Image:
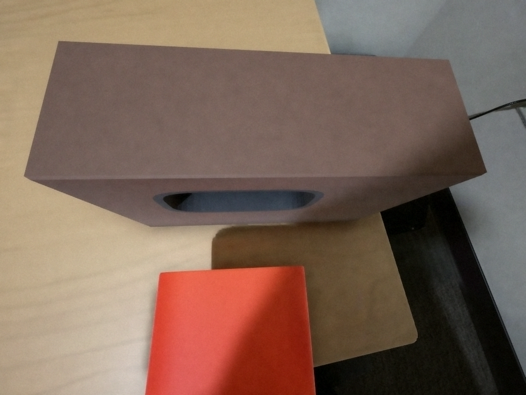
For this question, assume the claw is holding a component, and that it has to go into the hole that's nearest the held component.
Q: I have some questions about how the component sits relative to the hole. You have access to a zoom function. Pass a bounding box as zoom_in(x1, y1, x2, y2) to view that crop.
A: zoom_in(120, 145, 370, 395)
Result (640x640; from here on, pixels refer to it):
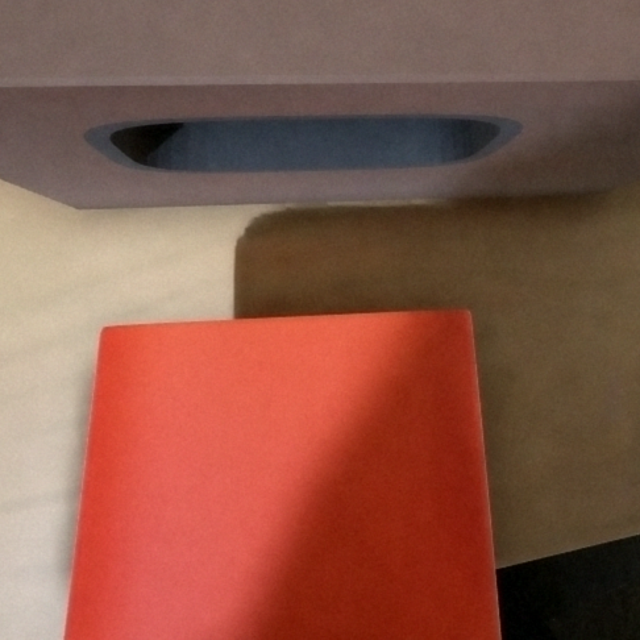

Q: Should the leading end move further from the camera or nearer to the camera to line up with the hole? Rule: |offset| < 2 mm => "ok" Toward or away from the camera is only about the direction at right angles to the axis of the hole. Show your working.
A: Leading end at (292, 318), hole at (310, 148)
Gap along the axis ≈ 19.3 mm
Pushed straight in, it lands at (290, 158)
Its miss has a component of 10.2 px further from the camera
Scale that way ≈ 1.97 px/mm
Offset = 10.2 / 1.97 = 5.2 mm
Answer: nearer

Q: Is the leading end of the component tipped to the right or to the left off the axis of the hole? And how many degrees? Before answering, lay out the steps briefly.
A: Leading end at (292, 318)
20 mm back along its center line: (291, 516)
If it were straight, that would be at (294, 511)
The difference has a component of 2.9 px to the left
At about 9.46 px/mm, that's 2.9 / 9.46 = 0.3 mm
Its rear end leans asin(0.3 / 20) = 1° that way, so its leading end points to the right
Answer: right, 1°

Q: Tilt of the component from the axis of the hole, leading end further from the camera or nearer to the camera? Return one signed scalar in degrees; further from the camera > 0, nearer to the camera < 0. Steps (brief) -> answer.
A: If it were straight, the component would be seen about 92° from end-on
It's seen about 87° from end-on
Its rear end leans 92 - 87 = 5° nearer to the camera, so its leading end points further from the camera
Answer: 5

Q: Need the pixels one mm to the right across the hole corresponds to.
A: 8.5

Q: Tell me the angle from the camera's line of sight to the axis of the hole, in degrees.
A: 75°

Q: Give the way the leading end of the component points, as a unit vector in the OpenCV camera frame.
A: [-0.04, -0.94, 0.35]

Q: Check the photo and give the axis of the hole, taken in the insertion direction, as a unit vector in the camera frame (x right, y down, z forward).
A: [-0.05, -0.96, 0.27]
